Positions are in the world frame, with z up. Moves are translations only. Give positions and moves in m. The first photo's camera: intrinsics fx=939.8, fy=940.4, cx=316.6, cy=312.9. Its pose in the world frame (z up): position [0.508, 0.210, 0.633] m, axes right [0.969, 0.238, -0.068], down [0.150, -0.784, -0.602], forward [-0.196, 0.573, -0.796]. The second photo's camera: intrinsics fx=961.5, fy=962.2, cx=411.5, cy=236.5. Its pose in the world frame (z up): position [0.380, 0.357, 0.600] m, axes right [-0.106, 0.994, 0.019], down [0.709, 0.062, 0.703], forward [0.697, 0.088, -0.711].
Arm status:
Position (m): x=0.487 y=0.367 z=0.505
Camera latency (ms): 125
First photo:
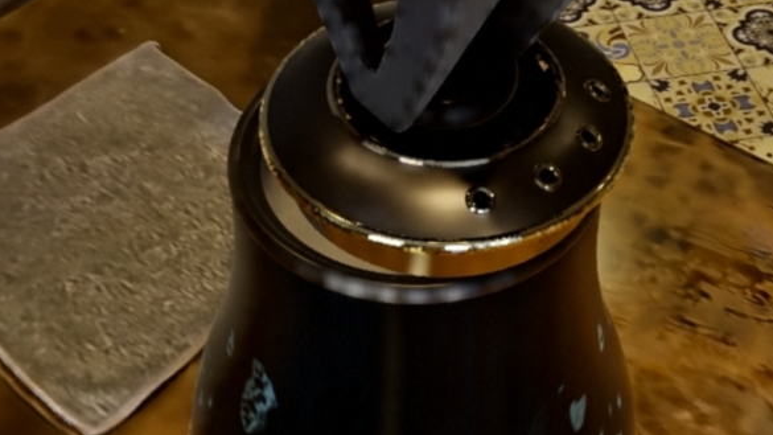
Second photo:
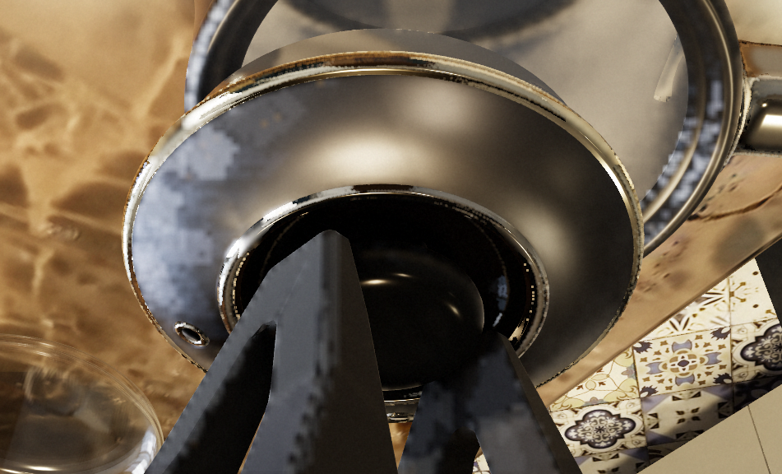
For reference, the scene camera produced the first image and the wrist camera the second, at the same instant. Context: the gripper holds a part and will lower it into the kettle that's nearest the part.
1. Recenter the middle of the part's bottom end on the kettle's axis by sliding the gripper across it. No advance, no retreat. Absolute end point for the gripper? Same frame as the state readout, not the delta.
x=0.479 y=0.379 z=0.505
